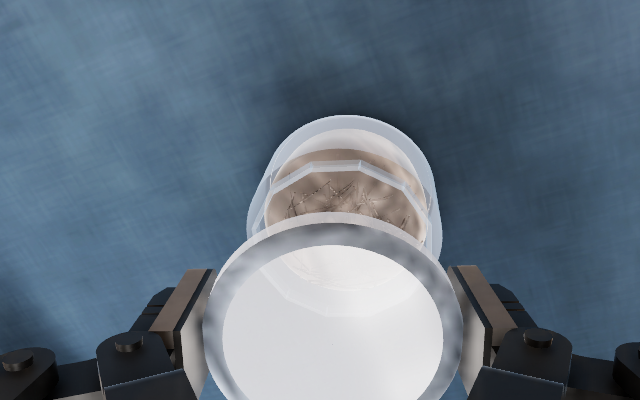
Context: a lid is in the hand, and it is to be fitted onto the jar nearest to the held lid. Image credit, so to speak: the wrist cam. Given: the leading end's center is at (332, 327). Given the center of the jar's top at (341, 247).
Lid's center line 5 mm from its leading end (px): (332, 339)
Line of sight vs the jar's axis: 33.7°
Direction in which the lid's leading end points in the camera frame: [0.02, -0.36, 0.93]
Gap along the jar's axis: 37 mm
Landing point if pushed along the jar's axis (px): (343, 245)

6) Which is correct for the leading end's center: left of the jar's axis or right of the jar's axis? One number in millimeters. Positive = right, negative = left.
0

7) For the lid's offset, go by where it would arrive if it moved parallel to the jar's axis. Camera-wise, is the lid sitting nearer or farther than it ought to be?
nearer

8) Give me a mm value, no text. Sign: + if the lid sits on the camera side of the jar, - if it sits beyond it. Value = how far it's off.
1

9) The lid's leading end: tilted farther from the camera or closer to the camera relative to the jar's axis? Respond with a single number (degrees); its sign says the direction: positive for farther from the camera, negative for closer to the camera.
8.3

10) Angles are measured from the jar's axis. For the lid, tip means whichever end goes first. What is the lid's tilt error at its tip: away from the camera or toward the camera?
The tip is off by 8.3° away from the camera.

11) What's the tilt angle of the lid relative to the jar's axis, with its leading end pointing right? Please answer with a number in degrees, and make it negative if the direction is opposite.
-4.3
